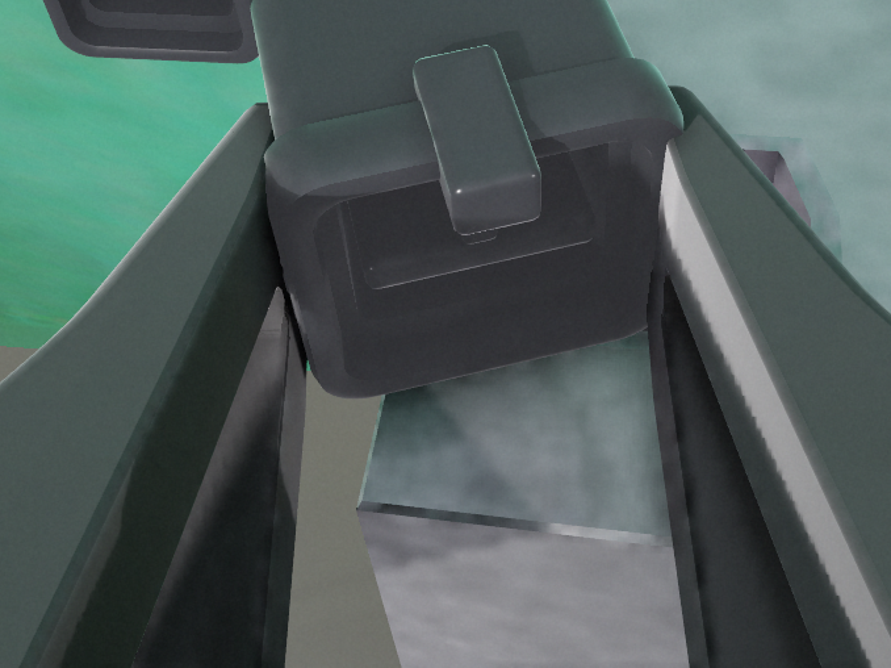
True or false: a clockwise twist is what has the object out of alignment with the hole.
False
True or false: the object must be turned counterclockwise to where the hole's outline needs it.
False
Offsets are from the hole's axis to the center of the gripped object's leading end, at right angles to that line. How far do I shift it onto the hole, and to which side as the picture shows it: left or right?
17.3 mm to the right
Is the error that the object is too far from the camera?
No
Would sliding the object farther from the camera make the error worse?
No
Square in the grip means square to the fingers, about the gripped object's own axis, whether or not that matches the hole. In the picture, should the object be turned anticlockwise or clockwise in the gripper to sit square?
clockwise
